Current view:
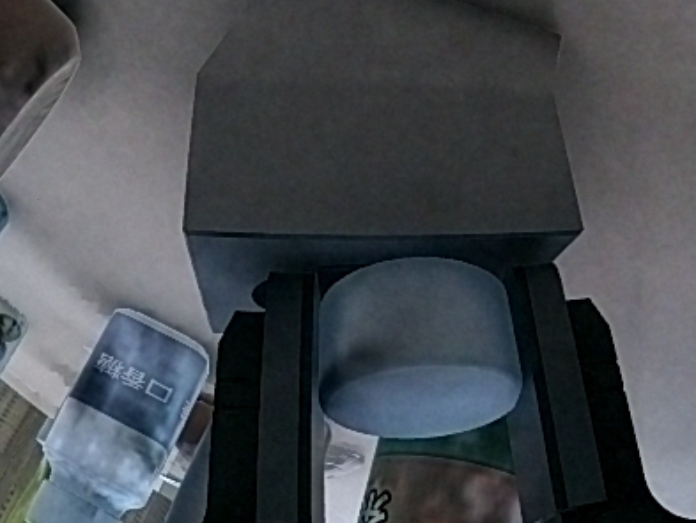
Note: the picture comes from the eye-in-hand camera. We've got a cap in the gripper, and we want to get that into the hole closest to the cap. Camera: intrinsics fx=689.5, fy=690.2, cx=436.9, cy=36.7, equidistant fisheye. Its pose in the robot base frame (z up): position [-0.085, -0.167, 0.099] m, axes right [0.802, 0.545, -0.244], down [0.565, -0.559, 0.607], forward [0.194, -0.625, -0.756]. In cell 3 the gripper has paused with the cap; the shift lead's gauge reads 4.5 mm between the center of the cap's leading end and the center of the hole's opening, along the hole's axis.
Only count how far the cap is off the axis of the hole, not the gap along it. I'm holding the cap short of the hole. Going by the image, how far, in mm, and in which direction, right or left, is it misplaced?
10 mm, right
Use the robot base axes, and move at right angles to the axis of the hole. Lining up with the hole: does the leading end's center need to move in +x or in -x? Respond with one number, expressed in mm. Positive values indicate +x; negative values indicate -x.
-5
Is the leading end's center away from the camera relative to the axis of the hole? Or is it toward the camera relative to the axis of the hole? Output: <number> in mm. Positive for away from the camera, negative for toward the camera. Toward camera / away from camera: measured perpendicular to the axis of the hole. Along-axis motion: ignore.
-7
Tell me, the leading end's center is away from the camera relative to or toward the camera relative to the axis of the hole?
Toward
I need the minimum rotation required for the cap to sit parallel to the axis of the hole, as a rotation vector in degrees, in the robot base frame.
[11, 9, -5]
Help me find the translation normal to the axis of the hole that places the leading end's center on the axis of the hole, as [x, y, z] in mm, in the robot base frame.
[-4.6, -10.9, 2.1]
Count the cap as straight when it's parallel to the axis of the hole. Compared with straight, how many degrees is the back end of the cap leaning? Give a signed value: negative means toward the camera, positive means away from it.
-15°
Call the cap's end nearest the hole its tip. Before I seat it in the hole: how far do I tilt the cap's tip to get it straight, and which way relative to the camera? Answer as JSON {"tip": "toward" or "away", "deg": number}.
{"tip": "toward", "deg": 15}
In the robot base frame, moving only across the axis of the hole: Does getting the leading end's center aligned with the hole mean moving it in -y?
Yes
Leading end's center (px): [414, 307]
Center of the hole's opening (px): [351, 296]
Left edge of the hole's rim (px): [253, 300]
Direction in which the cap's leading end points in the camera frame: [-0.09, -0.60, 0.80]
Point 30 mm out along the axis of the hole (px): [364, 474]
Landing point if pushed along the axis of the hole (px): [411, 280]
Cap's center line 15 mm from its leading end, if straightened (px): [423, 400]
